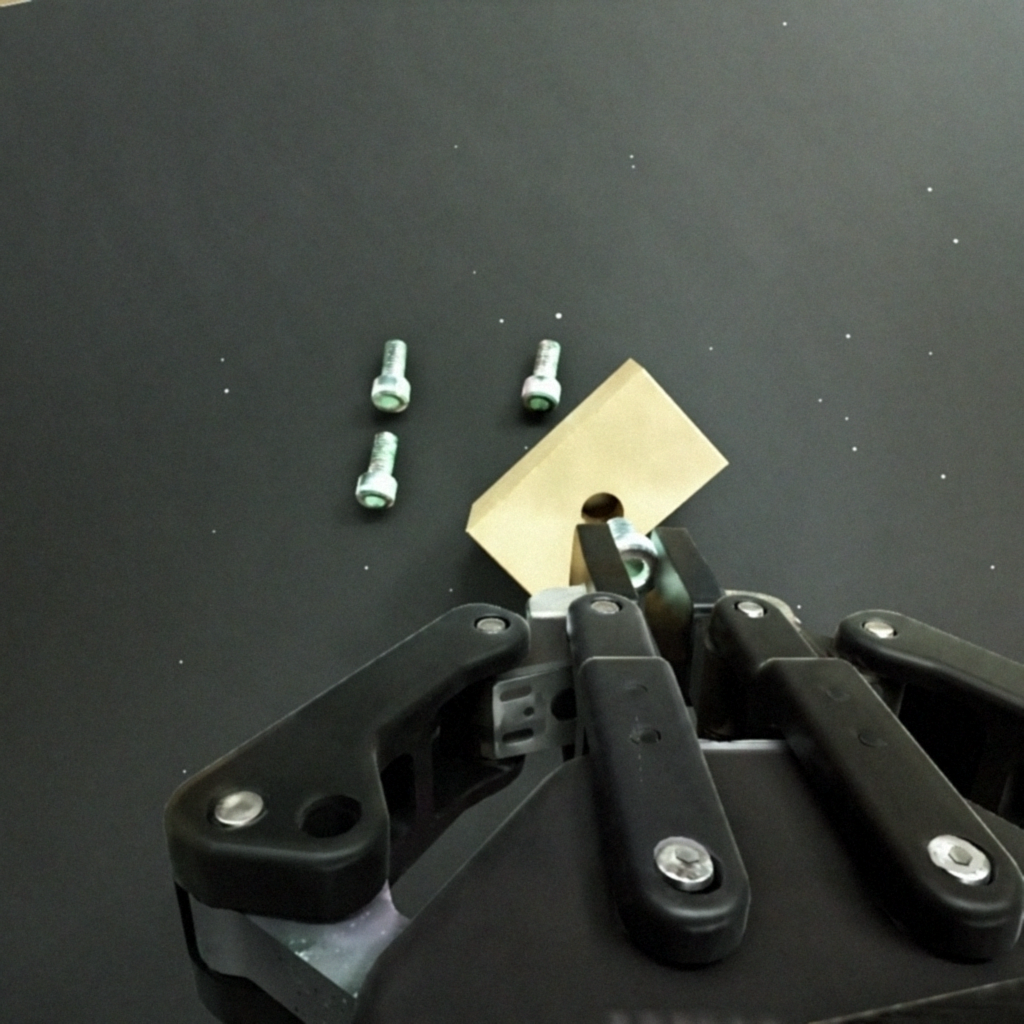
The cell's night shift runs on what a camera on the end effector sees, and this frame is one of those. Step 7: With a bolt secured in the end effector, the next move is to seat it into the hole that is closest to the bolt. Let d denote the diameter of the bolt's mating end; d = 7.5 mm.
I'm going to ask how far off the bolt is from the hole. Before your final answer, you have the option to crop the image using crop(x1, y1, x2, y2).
crop(540, 460, 670, 590)
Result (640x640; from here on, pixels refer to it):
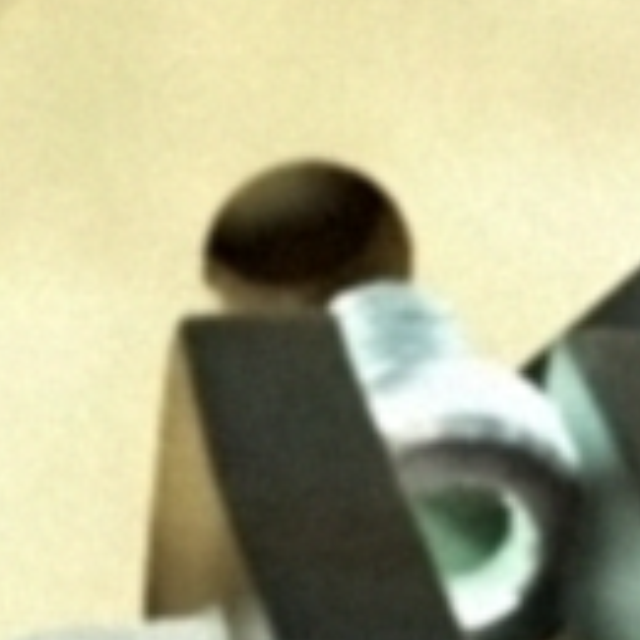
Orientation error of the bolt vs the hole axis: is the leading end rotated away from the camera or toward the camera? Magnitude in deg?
toward, 2 degrees
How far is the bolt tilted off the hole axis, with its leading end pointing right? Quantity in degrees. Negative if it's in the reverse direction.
-1
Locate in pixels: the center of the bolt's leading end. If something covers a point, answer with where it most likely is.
[386, 357]
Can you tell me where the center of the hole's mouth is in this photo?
[308, 261]
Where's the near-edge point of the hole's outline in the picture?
[275, 163]
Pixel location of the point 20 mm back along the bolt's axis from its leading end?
[446, 518]
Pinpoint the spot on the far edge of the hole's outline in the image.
[339, 358]
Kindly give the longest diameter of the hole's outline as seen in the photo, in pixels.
216 px
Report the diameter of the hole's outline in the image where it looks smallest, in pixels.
203 px
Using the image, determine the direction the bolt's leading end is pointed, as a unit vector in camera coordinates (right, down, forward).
[0.00, -0.32, 0.95]
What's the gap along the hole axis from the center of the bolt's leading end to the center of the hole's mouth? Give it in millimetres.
18 mm
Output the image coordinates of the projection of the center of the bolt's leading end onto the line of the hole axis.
[341, 371]
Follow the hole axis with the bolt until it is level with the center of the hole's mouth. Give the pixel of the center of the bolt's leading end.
[349, 249]
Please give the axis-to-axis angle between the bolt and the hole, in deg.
2 degrees
